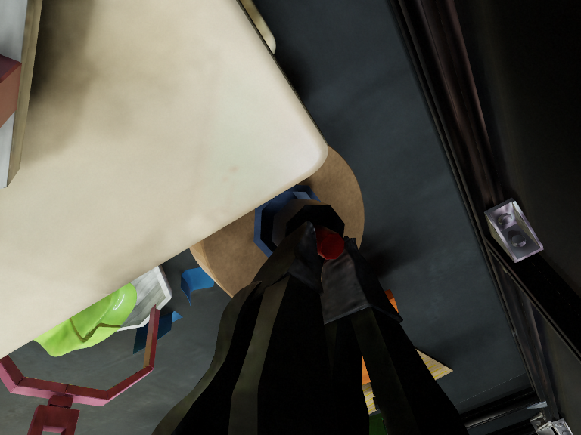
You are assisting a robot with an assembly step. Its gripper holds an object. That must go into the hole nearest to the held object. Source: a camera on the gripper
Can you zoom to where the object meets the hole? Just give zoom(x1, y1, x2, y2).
zoom(220, 150, 370, 300)
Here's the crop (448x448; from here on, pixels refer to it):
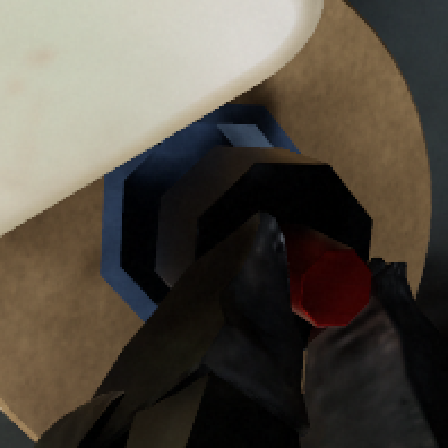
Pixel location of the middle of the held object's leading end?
[240, 234]
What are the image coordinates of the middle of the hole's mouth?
[214, 222]
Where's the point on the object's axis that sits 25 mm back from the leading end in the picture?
[323, 281]
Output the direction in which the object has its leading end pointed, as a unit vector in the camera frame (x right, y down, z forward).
[-0.36, -0.19, 0.92]
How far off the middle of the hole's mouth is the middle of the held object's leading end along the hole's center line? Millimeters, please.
7.3 mm
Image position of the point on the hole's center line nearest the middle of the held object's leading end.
[238, 229]
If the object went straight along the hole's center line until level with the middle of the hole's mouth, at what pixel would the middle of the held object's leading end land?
[216, 226]
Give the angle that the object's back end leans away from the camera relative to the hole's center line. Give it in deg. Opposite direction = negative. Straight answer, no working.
-4
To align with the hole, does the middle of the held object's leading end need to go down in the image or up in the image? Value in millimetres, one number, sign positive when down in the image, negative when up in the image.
-0.5
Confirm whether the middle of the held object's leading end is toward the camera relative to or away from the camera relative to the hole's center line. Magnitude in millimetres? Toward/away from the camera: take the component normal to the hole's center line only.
Away, 0.5 mm
